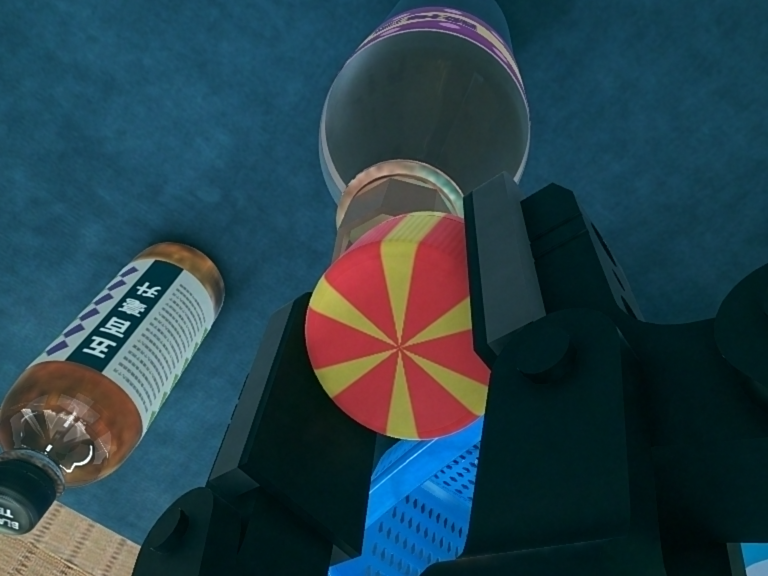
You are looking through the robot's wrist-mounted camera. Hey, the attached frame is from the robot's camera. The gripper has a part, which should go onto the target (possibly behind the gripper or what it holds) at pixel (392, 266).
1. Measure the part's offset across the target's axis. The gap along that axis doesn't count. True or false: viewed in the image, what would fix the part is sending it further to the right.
False
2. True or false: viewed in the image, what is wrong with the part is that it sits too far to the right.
True
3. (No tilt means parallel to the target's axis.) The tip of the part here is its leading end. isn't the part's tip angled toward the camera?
no
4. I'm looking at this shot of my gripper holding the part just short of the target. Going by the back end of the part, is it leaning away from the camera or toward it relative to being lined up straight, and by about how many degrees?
Toward the camera, 13°
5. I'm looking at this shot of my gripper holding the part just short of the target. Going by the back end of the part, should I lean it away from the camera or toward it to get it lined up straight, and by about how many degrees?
Away from the camera, 13°
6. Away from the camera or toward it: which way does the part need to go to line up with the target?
away
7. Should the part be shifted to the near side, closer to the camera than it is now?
No
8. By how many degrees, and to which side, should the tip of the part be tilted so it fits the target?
12° to the left
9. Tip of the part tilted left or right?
Right
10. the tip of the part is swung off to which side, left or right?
right
